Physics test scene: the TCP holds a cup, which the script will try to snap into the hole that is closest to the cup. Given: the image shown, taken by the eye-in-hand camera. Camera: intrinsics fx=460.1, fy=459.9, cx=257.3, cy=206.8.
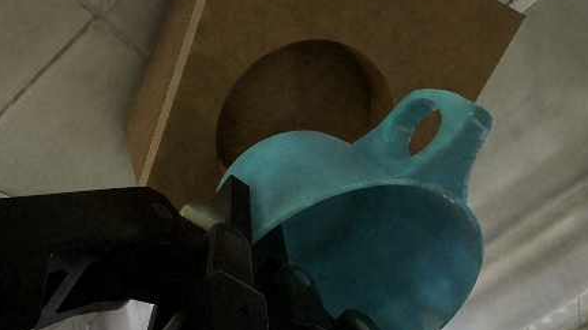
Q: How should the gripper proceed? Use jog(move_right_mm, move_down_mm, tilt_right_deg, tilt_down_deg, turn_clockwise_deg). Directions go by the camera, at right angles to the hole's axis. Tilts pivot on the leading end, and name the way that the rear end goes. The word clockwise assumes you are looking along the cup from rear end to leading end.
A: jog(10.0, -23.8, -3, -8, 0)
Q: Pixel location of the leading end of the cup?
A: [289, 197]
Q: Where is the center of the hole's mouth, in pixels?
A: [307, 137]
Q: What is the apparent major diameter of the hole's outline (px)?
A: 190
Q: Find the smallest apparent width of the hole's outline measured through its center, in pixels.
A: 167
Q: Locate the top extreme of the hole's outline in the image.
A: [313, 39]
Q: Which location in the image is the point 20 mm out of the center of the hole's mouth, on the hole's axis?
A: [322, 154]
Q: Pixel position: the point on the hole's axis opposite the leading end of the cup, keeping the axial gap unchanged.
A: [314, 144]
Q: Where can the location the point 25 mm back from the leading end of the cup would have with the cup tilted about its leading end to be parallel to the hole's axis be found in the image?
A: [305, 226]
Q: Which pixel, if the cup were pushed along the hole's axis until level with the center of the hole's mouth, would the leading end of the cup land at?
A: [283, 188]
